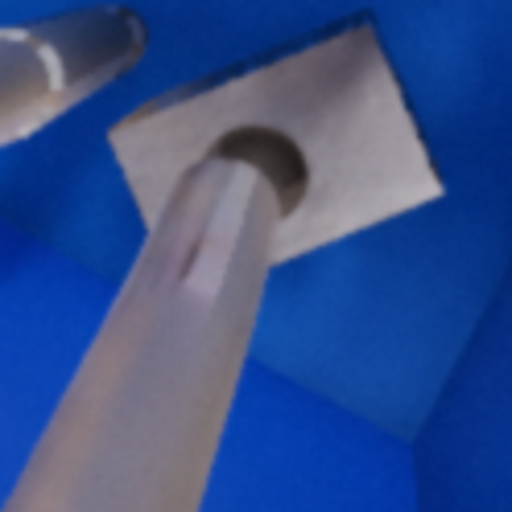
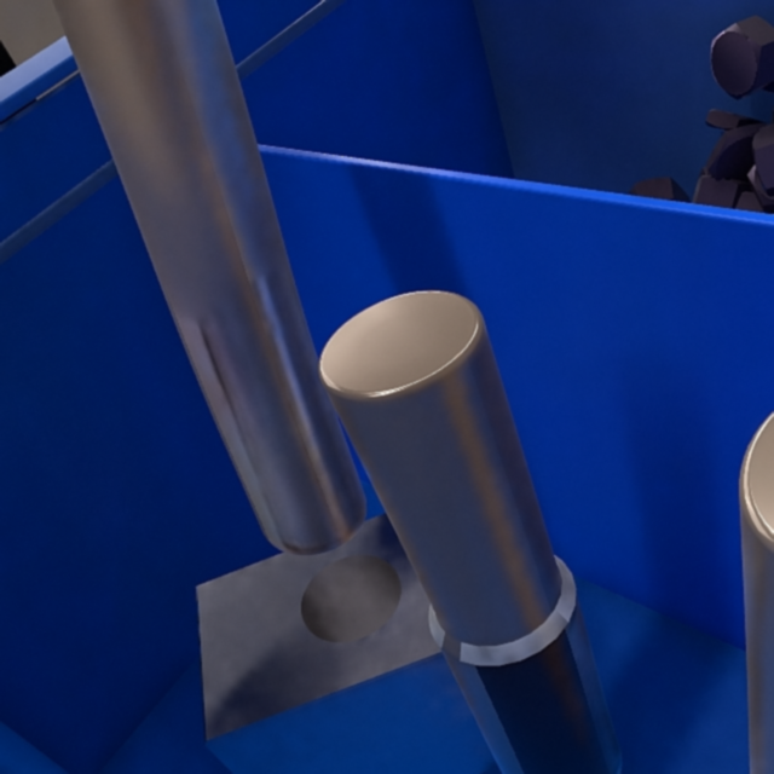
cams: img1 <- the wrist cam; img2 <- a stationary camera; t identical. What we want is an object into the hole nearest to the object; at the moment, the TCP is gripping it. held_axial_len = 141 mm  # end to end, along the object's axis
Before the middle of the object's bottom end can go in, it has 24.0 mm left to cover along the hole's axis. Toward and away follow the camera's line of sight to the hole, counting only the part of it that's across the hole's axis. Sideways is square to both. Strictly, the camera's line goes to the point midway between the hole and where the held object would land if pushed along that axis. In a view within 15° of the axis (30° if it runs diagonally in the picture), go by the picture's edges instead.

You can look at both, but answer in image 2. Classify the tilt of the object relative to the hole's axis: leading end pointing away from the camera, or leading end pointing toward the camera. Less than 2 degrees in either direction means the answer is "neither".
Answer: toward

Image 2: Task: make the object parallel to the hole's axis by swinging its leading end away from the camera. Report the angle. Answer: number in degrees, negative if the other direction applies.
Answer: 7

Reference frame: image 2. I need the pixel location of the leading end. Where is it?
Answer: (317, 523)

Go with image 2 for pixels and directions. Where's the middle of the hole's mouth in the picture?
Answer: (350, 596)

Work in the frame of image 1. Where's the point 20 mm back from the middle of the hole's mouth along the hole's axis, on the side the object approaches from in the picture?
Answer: (242, 200)

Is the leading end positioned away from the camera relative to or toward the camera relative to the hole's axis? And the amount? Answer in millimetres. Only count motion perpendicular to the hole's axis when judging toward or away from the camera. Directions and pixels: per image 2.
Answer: toward, 2 mm

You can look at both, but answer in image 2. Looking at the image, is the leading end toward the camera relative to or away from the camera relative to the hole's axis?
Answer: toward

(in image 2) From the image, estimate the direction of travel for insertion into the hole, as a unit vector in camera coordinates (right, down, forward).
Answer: [0.30, 0.70, 0.65]

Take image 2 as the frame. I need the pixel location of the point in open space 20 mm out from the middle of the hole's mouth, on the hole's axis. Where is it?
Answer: (313, 536)

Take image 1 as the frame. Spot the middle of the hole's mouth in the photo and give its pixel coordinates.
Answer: (253, 176)

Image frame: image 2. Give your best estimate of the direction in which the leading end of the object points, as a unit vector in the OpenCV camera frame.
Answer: [0.22, 0.83, 0.52]

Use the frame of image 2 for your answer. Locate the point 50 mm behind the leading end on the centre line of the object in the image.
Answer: (228, 264)

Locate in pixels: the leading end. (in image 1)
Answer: (225, 203)

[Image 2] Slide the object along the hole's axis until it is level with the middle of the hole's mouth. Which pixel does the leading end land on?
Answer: (361, 598)

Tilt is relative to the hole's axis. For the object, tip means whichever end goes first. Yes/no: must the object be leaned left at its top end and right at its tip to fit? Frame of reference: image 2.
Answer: yes

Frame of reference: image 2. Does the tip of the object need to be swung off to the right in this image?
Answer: Yes.

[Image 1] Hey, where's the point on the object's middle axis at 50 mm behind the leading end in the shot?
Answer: (160, 367)

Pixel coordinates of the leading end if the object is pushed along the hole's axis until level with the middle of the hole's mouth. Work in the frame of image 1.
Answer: (241, 174)
